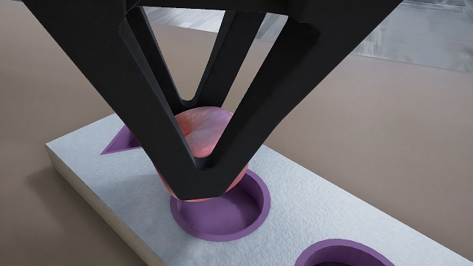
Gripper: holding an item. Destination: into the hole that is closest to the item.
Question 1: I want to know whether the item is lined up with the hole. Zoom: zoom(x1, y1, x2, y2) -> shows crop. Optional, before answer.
zoom(70, 46, 290, 266)
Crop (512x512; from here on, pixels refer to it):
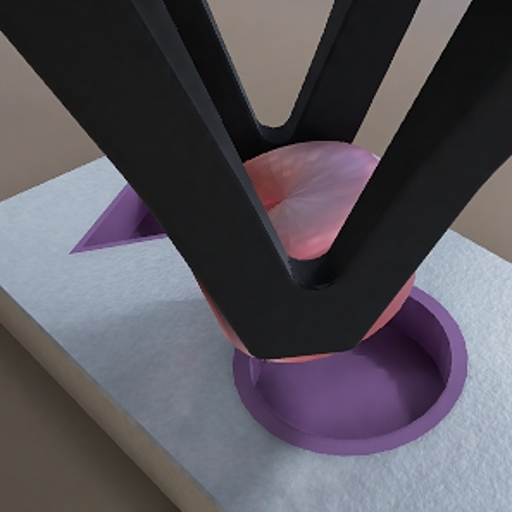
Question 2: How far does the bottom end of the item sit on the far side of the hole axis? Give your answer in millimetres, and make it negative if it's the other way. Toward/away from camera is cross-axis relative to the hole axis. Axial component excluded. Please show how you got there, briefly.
Leading end at (317, 281), hole at (351, 352)
Gap along the axis ≈ 11.9 mm
Pushed straight in, it lands at (317, 332)
Its miss has a component of 20.5 px away from the camera
Scale that way ≈ 4.58 px/mm
Offset = 20.5 / 4.58 = 4.5 mm
Final answer: 4.5
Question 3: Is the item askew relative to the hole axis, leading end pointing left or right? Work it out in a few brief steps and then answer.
Leading end at (317, 281)
10 mm back along its center line: (299, 234)
If it were straight, that would be at (316, 233)
The difference has a component of 17.8 px left
At about 6.68 px/mm, that's 17.8 / 6.68 = 2.7 mm
Its tail end leans asin(2.7 / 10) = 16° that way, so its leading end points right
Final answer: Right
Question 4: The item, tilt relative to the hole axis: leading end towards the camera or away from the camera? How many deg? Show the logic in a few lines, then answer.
Leading end at (317, 281)
10 mm back along its center line: (299, 234)
If it were straight, that would be at (316, 233)
The difference has a component of 0.8 px away from the camera
At about 4.29 px/mm, that's 0.8 / 4.29 = 0.2 mm
Its tail end leans asin(0.2 / 10) = 1° that way, so its leading end points towards the camera
Final answer: 1 degree towards
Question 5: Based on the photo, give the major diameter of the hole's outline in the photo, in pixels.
203
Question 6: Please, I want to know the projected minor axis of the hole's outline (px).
157
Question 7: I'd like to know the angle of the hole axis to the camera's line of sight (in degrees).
40
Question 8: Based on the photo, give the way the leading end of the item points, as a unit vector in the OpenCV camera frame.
[0.22, 0.77, 0.59]
